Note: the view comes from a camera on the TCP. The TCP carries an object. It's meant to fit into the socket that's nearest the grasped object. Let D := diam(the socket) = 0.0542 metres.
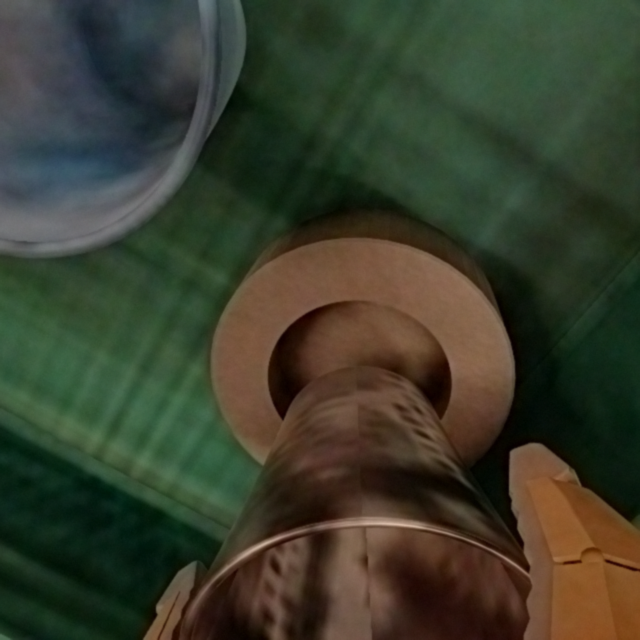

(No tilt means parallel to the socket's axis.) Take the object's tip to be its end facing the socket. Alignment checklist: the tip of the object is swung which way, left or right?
left

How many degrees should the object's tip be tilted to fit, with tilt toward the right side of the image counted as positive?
5°

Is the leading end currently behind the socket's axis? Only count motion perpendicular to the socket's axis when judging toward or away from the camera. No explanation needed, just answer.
Yes

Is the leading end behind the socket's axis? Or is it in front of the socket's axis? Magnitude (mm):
Behind, 12.5 mm

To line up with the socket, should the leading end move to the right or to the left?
Left

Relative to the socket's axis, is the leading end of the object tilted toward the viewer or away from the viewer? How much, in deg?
Away, 1 degree

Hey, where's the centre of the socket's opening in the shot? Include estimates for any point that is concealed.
[357, 384]

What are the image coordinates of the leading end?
[360, 428]

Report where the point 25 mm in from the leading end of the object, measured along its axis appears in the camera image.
[362, 483]

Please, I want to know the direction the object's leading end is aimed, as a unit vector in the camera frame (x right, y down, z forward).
[0.03, -0.41, 0.91]

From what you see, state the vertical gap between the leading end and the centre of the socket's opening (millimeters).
3.9 mm

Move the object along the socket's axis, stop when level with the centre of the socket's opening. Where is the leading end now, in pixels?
[360, 420]

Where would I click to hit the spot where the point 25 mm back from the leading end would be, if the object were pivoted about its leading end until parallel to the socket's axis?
[353, 484]
